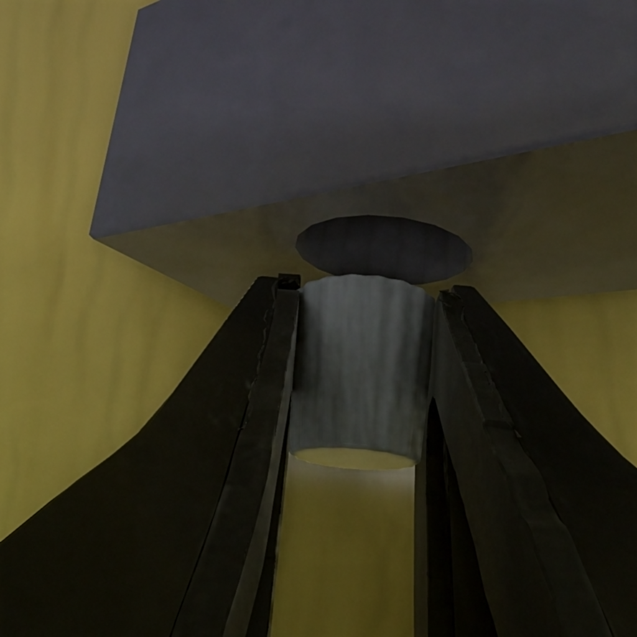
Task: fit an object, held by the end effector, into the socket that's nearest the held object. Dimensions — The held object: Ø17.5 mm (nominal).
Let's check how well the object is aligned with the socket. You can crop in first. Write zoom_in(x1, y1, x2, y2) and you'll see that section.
zoom_in(140, 180, 510, 550)
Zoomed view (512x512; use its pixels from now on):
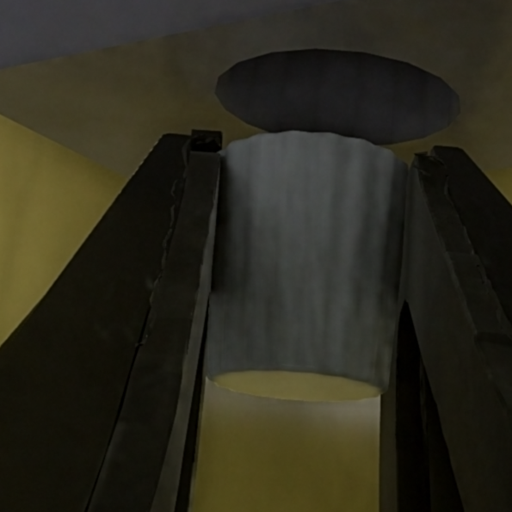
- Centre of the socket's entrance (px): x=336, y=102
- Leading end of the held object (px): x=310, y=167
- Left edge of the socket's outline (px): x=214, y=92
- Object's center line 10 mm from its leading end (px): x=303, y=277
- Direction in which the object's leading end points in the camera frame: [0.08, -0.94, 0.34]
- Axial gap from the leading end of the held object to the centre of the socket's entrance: 4.5 mm
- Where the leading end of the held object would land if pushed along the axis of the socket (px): x=315, y=119

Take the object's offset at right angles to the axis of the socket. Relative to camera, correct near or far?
Near

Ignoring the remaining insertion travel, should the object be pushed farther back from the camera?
No.

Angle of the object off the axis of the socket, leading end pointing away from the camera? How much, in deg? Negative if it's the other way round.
+2.6

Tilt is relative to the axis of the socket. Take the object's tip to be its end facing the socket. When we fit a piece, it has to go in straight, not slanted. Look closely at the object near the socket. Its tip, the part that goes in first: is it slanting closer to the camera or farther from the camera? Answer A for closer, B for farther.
B

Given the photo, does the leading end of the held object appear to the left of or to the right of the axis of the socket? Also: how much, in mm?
1.7 mm left

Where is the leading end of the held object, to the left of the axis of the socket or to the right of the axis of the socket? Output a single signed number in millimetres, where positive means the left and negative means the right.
+1.7

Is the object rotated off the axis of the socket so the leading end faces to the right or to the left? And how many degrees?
1.7 deg left

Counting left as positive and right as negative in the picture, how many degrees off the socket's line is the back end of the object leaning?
-1.7°
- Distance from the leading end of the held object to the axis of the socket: 4.6 mm
